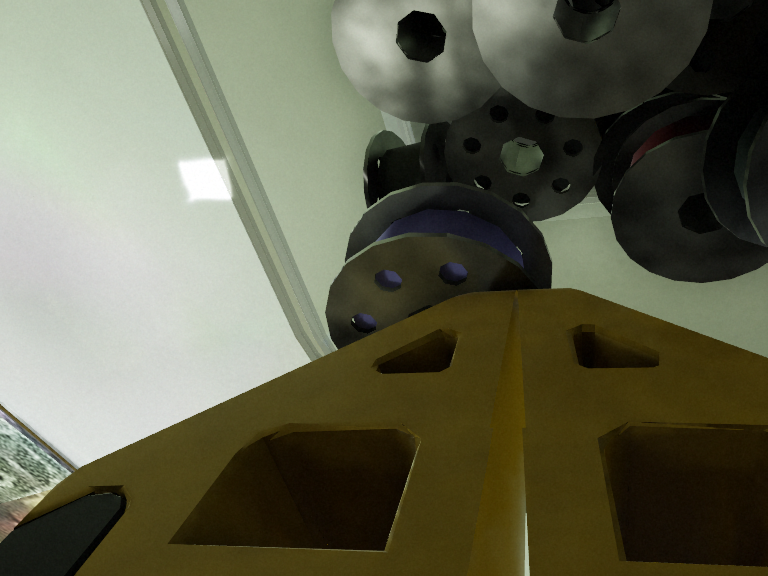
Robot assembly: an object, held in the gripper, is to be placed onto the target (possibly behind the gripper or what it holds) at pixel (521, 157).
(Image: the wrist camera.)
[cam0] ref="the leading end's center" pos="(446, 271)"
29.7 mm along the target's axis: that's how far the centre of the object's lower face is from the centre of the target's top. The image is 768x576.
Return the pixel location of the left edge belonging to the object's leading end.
(346, 249)

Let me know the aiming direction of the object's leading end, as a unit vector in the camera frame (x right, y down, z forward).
[0.18, -0.63, 0.76]

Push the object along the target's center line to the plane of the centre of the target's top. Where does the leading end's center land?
(489, 134)

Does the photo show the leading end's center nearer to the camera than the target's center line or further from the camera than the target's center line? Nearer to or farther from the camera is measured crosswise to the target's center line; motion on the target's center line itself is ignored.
Nearer

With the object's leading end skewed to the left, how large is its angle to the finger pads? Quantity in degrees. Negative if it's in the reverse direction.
-2

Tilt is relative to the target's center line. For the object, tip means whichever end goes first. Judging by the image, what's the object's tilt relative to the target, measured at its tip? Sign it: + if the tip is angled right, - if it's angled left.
-4°

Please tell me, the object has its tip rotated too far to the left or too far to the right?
Too far to the left.

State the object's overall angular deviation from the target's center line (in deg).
5
